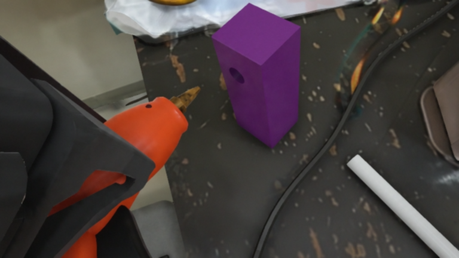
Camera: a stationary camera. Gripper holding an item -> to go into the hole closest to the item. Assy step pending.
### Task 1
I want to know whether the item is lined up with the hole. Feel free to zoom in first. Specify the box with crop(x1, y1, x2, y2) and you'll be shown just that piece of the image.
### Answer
crop(130, 10, 270, 150)
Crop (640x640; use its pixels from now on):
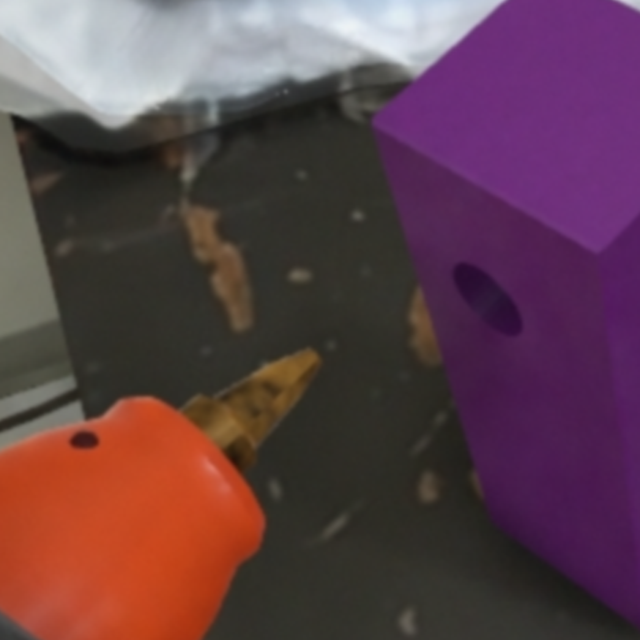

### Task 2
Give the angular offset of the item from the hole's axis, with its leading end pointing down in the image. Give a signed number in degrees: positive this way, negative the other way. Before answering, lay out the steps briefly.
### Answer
Leading end at [314, 356]
30 mm back along its center line: [116, 520]
If it were straight, that would be at [123, 534]
The difference has a component of 14.2 px up in the image
At about 9.28 px/mm, that's 14.2 / 9.28 = 1.5 mm
Its back end leans asin(1.5 / 30) = 3° that way, so its leading end points down in the image
Answer: +3

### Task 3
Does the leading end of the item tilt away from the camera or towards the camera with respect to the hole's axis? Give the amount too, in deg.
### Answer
6 deg away
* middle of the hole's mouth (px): [487, 300]
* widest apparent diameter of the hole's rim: 95 px
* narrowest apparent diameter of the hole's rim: 37 px
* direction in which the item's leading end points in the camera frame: [0.68, -0.64, 0.36]
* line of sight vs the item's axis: 68 deg
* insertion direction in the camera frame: [0.68, -0.69, 0.26]
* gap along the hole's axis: 20.6 mm
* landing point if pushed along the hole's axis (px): [434, 244]
